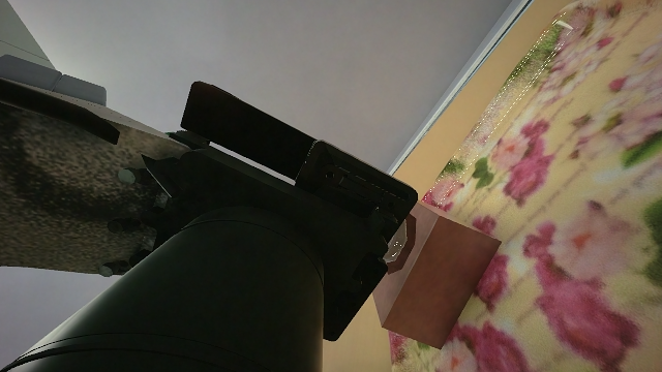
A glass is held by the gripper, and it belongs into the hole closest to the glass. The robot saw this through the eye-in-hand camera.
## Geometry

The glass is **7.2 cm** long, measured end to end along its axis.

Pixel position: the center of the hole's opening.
[398, 241]
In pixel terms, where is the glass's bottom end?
[388, 237]
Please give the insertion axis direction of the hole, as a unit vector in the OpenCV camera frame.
[0.92, 0.38, 0.05]
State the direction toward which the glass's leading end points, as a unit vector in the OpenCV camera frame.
[0.87, 0.38, 0.33]
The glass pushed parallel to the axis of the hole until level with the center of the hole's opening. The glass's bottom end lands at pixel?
[394, 239]
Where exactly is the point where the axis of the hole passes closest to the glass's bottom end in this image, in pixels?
[391, 239]
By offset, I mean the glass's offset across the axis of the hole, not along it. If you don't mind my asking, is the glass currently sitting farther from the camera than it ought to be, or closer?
farther
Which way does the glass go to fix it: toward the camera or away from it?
Toward the camera, 8.0 mm.
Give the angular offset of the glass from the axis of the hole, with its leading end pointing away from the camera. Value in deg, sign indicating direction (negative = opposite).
16
